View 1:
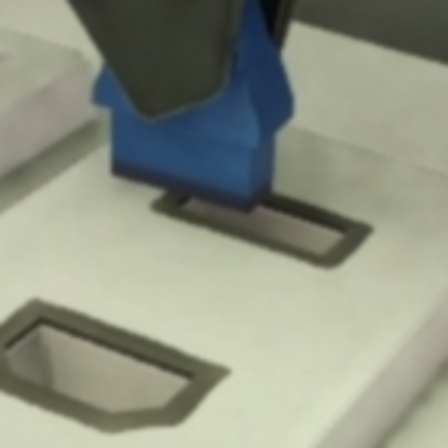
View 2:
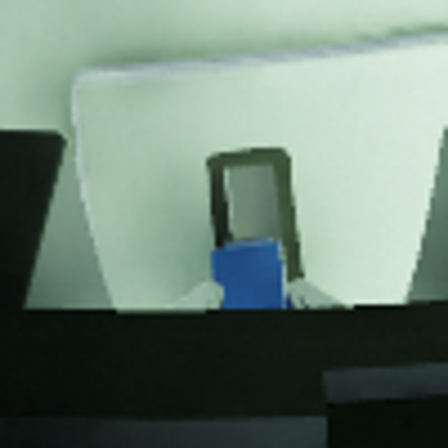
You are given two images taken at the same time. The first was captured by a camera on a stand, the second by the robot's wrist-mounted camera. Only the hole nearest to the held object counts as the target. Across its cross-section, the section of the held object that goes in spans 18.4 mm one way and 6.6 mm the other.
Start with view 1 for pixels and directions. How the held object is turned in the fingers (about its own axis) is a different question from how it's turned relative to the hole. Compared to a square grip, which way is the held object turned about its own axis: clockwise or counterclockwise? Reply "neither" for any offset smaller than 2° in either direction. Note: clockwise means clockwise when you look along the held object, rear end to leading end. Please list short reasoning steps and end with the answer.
Across its leading end, its midline runs from (123, 164) to (260, 202)
Square in the fingers, that would run from (129, 160) to (256, 206)
So it's rolled about 7° counterclockwise
Answer: counterclockwise
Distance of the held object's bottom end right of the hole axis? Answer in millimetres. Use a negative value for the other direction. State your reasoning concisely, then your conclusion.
Leading end at (191, 183), hole at (262, 217)
Gap along the axis ≈ 0.8 mm
Pushed straight in, it lands at (191, 189)
Its miss has a component of 73.5 px left
Scale that way ≈ 8.48 px/mm
Offset = 73.5 / 8.48 = 8.7 mm
Answer: -8.7
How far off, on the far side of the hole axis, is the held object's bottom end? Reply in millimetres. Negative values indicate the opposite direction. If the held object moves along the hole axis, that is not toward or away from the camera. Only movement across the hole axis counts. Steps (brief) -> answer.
View 1: leading end at (191, 183), hole at (262, 217)
View 2: leading end at (256, 295), hole at (255, 228)
Let g be the gap along the axis, d the offset away from view 1's camera, and s the offset to the right in view 1
s ≈ -8.7 mm
In view 1 it looks 3.2 mm out along the axis: 0.87 g + 0.49 d + 0.01 s = 3.2
In view 2 it looks 0.5 mm across the axis (right is positive): -0.82 d - 0.57 s = 0.5
Solving: g = 0.7 mm, d = 5.4 mm
Answer: +5.4
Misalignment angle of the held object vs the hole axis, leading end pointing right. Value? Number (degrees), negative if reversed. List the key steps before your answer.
Leading end at (191, 183)
10 mm back along its center line: (193, 106)
If it were straight, that would be at (195, 107)
The difference has a component of 2.1 px left
At about 8.69 px/mm, that's 2.1 / 8.69 = 0.2 mm
Its rear end leans asin(0.2 / 10) = 1° that way, so its leading end points right
Answer: +1
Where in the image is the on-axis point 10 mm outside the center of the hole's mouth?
(269, 140)
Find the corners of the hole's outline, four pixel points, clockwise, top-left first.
(174, 205), (206, 181), (350, 229), (322, 255)
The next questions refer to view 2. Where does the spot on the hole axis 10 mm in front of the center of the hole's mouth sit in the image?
(255, 244)
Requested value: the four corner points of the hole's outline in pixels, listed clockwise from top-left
(223, 168), (274, 163), (287, 287), (237, 292)
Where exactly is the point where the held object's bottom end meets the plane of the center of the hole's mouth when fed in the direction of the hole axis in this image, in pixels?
(256, 294)
